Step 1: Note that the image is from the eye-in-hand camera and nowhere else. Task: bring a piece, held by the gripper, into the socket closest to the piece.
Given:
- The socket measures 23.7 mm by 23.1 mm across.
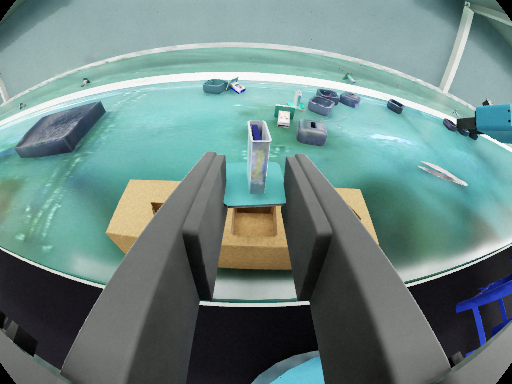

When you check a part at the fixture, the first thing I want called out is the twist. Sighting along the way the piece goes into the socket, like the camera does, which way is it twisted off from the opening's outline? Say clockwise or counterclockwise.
counterclockwise

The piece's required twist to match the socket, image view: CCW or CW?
CW

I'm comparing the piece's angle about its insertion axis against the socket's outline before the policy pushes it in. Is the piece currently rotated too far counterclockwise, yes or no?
Yes.

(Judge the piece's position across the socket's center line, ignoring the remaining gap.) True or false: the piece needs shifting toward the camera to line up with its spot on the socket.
False

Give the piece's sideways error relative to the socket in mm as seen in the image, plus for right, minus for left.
-1 mm

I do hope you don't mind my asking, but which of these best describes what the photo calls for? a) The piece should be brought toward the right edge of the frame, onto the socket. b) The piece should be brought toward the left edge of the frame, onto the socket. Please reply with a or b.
a

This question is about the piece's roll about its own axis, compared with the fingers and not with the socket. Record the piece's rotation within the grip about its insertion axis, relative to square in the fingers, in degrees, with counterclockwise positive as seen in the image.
+6°

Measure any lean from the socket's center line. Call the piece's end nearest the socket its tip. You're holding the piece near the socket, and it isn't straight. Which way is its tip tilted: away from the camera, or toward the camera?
toward

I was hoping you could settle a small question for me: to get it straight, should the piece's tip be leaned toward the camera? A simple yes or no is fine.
No
